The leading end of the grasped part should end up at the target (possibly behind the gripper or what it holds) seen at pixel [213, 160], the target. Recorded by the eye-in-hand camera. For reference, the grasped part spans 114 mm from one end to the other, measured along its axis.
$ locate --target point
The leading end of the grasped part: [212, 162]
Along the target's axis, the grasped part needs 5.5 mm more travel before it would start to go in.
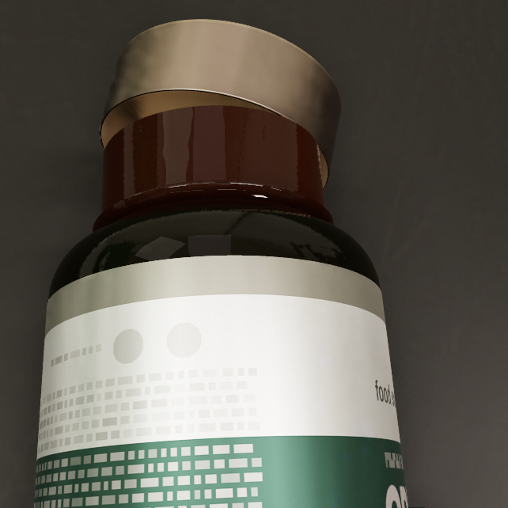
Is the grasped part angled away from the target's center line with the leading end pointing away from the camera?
No

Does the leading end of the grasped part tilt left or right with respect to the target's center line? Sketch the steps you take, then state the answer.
Leading end at [212, 162]
50 mm back along its center line: [219, 404]
If it were straight, that would be at [159, 397]
The difference has a component of 60.8 px right
At about 5.47 px/mm, that's 60.8 / 5.47 = 11.1 mm
Its back end leans asin(11.1 / 50) = 13° that way, so its leading end points left
So: Left

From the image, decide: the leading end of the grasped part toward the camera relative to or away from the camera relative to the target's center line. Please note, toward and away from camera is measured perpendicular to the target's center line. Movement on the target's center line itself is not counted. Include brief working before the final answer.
Leading end at [212, 162], target at [213, 160]
Gap along the axis ≈ 5.5 mm
Pushed straight in, it lands at [217, 141]
Its miss has a component of 20.0 px toward the camera
Scale that way ≈ 2.32 px/mm
Offset = 20.0 / 2.32 = 8.6 mm
So: Toward
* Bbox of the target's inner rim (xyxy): [102, 89, 327, 214]
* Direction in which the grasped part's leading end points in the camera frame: [-0.05, -0.92, 0.39]
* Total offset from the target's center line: 8.6 mm
